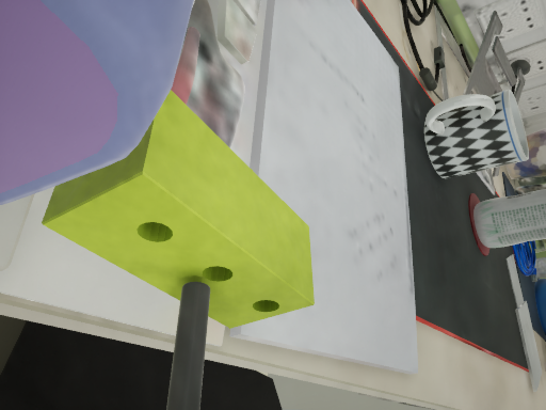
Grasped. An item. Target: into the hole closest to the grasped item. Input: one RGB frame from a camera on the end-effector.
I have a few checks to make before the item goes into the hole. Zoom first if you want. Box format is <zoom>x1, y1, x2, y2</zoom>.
<zoom>130, 220, 290, 380</zoom>
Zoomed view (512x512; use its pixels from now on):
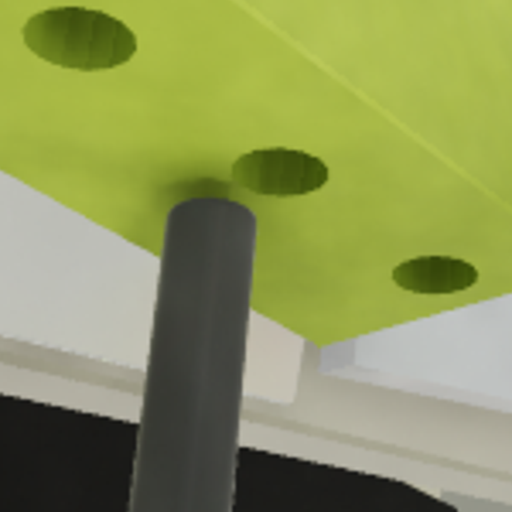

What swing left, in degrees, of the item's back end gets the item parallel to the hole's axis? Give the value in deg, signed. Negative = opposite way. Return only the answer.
0

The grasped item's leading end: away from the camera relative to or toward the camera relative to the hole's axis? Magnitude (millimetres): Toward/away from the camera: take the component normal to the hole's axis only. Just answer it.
4 mm away

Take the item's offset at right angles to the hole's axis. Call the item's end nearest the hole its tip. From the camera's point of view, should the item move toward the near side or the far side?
Toward the near side.
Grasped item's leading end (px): (212, 213)
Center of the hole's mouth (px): (280, 172)
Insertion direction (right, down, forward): [-0.01, -0.79, 0.61]
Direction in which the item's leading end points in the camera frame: [0.00, -0.81, 0.59]

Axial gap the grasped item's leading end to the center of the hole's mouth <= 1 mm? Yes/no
No
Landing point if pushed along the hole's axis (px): (215, 188)
